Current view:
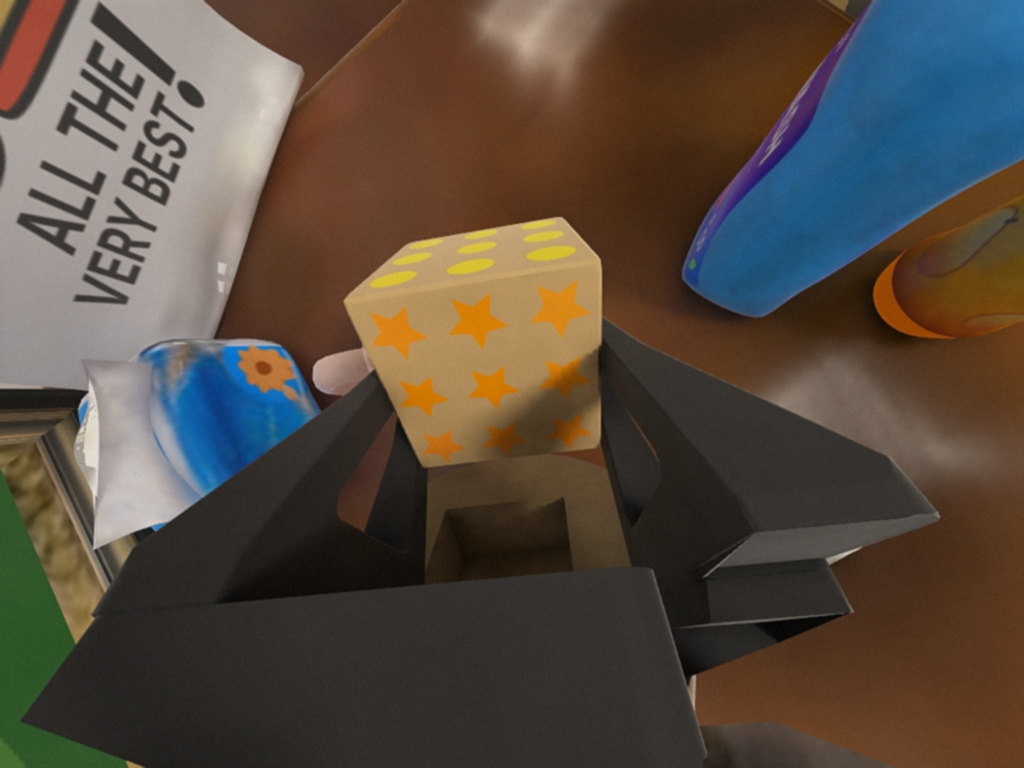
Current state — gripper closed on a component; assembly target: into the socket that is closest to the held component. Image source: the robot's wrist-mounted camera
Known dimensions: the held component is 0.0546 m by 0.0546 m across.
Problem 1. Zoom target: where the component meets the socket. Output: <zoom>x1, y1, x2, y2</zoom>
<zoom>230, 158, 840, 768</zoom>
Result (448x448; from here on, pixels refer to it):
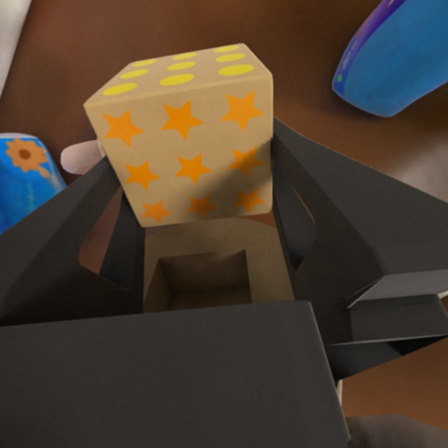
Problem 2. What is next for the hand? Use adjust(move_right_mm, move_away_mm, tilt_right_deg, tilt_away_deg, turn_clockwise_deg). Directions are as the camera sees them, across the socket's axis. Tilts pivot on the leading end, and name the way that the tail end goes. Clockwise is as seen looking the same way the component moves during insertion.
adjust(-18.4, -14.9, 0, 13, 2)
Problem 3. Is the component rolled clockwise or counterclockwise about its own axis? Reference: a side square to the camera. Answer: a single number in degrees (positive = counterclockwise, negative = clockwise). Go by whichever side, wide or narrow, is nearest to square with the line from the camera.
-7
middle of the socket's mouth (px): (196, 292)
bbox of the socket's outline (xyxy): [125, 248, 257, 356]
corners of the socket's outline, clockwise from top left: (158, 257), (245, 248), (257, 349), (125, 356)
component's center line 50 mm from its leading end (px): (183, 78)
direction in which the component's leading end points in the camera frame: [0.15, 0.80, 0.57]
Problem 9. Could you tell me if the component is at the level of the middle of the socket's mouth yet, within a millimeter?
no
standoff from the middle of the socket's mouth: 54.3 mm
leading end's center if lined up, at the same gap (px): (170, 204)
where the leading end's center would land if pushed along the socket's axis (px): (223, 261)
